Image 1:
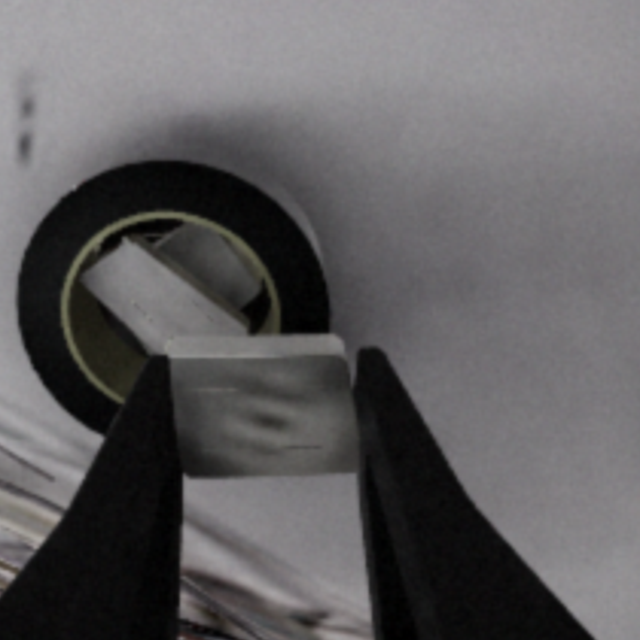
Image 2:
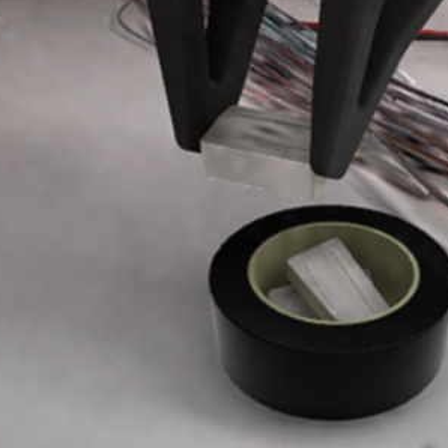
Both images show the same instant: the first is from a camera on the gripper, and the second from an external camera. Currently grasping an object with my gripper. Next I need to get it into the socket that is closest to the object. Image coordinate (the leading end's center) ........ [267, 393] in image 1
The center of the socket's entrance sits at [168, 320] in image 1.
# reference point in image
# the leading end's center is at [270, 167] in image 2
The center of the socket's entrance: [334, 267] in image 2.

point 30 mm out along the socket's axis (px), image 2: [337, 148]
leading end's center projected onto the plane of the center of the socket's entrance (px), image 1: [268, 344]
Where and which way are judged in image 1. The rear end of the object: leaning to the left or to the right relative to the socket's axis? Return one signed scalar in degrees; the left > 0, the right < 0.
-0.7
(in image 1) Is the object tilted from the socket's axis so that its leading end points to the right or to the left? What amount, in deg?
0.7 degrees left
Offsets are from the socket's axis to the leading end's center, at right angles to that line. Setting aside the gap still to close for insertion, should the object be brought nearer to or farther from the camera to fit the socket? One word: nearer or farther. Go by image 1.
nearer
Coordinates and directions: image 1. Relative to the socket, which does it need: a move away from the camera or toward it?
toward
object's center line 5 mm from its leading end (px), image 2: [269, 147]
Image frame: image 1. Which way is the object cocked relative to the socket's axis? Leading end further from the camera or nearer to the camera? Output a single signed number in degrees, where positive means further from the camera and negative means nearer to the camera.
0.7
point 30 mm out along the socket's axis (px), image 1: [140, 395]
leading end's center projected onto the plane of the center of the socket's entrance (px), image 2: [274, 240]
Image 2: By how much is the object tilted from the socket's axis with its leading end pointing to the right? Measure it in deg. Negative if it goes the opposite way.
0.9
